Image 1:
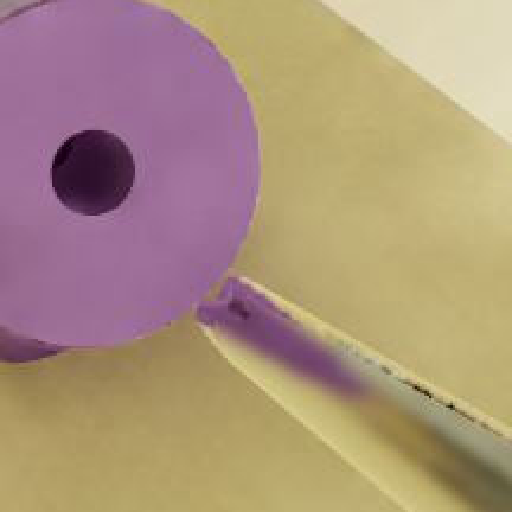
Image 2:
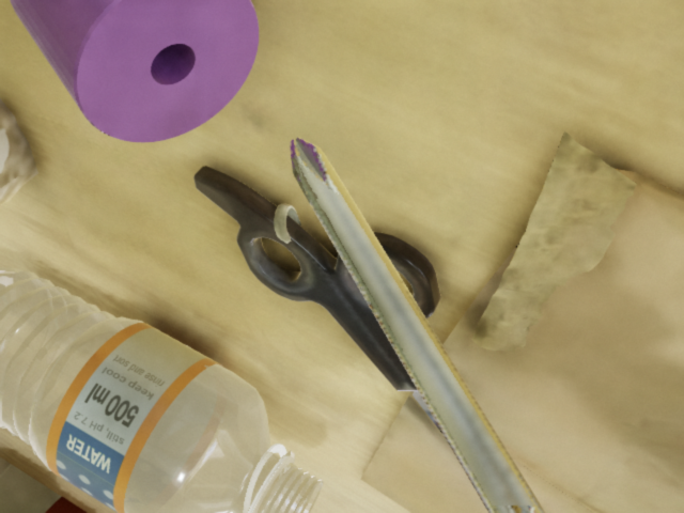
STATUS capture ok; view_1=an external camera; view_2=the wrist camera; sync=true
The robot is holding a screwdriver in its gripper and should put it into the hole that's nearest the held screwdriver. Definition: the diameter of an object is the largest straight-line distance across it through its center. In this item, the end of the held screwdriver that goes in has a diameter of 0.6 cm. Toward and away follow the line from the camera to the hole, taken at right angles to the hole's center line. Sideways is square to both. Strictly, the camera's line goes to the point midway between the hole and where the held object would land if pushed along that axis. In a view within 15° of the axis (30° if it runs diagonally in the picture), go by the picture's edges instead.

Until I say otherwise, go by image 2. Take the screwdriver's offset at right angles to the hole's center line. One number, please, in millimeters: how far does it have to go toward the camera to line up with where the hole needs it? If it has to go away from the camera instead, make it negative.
+4.2 mm
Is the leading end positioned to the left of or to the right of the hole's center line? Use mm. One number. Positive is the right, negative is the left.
7.5
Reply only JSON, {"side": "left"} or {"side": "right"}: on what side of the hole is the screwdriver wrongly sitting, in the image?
{"side": "right"}
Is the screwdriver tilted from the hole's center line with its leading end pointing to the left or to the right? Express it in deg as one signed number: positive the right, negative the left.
8
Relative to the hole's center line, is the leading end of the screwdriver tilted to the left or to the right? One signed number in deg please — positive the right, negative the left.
8
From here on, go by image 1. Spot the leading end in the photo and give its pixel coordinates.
x=222, y=306
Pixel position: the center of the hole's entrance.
x=93, y=172
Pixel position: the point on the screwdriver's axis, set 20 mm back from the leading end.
x=286, y=351
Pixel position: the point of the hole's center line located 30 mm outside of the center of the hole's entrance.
x=187, y=229
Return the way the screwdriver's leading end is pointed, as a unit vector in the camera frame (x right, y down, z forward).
[-0.12, 0.02, 0.99]
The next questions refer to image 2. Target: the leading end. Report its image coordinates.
x=295, y=142
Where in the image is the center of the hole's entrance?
x=173, y=64
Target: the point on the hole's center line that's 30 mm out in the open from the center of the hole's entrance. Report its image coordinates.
x=264, y=180
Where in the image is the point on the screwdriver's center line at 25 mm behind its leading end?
x=368, y=263
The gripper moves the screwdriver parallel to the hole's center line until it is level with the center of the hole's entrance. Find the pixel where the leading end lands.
x=218, y=50
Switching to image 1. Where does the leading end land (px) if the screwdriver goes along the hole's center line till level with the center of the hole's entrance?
x=138, y=246
